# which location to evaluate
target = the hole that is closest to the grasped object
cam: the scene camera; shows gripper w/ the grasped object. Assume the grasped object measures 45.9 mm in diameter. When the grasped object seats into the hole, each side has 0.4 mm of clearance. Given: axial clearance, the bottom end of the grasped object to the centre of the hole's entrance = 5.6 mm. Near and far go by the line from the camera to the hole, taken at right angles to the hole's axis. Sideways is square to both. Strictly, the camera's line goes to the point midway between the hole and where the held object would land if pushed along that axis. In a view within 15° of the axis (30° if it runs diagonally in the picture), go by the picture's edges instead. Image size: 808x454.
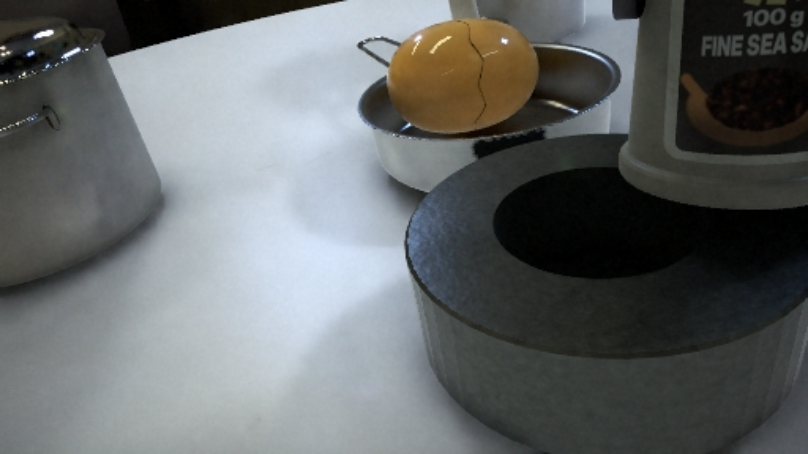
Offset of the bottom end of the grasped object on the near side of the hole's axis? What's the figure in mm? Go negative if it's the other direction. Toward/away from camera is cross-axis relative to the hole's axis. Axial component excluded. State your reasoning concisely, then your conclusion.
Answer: Lower end at (728, 172), hole at (594, 215)
Gap along the axis ≈ 5.6 mm
Pushed straight in, it lands at (725, 193)
Its miss has a component of 27.1 px to the far side
Scale that way ≈ 2.29 px/mm
Offset = 27.1 / 2.29 = 11.8 mm
=> -11.8
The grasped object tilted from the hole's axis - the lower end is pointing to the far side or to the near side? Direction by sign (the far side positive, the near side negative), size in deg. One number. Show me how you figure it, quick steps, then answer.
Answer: If it were straight, the grasped object would be seen about 62° from end-on
It's seen about 71° from end-on
Its upper end leans 71 - 62 = 9° to the far side, so its lower end points to the near side
=> -9
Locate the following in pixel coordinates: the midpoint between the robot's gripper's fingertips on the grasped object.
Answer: (746, 9)
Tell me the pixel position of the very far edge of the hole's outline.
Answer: (605, 167)
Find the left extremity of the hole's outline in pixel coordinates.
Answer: (495, 210)
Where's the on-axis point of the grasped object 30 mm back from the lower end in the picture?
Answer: (743, 31)
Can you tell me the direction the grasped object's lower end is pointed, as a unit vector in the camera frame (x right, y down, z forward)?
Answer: [0.11, 0.91, 0.40]
